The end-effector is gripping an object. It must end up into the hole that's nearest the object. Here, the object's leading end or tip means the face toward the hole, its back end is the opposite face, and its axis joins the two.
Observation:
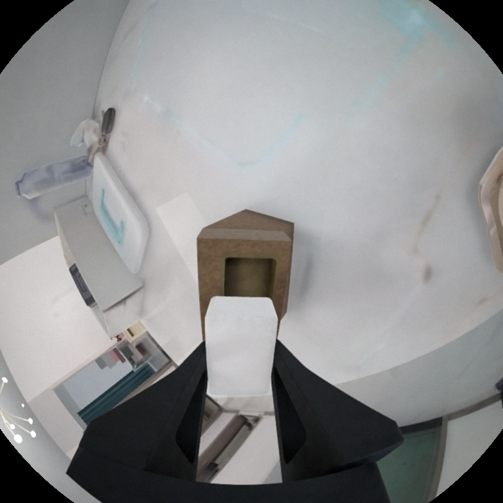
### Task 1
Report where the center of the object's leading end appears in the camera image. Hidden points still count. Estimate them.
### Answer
(239, 337)
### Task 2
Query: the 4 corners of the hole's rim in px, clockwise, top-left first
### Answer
(222, 256), (276, 258), (268, 323), (222, 323)
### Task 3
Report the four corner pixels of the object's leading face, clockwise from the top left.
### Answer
(209, 294), (271, 296), (265, 370), (212, 369)
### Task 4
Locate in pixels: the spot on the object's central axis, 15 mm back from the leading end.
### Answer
(239, 353)
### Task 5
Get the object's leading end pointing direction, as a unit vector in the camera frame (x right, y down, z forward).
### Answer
[-0.05, -0.18, 0.98]
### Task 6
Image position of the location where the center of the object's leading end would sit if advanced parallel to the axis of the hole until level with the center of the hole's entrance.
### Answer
(238, 302)
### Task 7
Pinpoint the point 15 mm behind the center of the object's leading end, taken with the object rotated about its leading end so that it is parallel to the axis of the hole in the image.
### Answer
(240, 356)
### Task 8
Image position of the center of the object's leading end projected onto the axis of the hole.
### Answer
(251, 328)
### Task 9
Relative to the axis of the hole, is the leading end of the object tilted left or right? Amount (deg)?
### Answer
right, 1 degree
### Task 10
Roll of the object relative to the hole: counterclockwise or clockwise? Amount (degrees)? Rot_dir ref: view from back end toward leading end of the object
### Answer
counterclockwise, 1 degree
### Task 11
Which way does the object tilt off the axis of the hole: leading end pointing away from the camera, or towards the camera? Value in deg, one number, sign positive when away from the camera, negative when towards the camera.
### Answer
9
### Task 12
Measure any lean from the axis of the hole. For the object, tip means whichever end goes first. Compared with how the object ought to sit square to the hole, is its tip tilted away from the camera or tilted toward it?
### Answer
Away from the camera
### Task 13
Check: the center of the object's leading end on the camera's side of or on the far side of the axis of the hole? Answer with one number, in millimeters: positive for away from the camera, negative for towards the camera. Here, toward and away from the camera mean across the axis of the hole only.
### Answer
6
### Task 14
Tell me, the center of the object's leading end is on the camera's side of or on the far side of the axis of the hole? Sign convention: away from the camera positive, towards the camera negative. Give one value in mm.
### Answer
6
